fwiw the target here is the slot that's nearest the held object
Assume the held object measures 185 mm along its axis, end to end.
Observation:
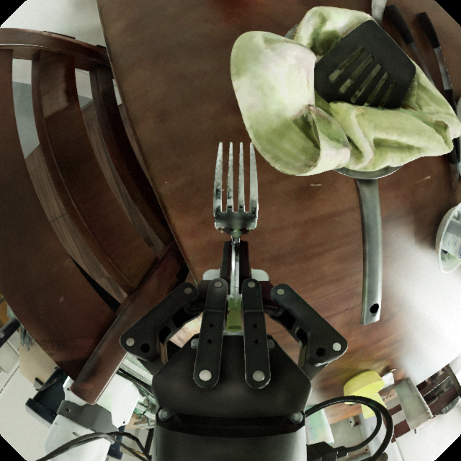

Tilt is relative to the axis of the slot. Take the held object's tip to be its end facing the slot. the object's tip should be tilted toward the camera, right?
yes
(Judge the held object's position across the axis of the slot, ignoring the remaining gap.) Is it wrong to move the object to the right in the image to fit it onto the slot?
No
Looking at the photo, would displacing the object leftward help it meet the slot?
No
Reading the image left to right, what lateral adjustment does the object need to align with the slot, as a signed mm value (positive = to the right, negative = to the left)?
+3.9 mm
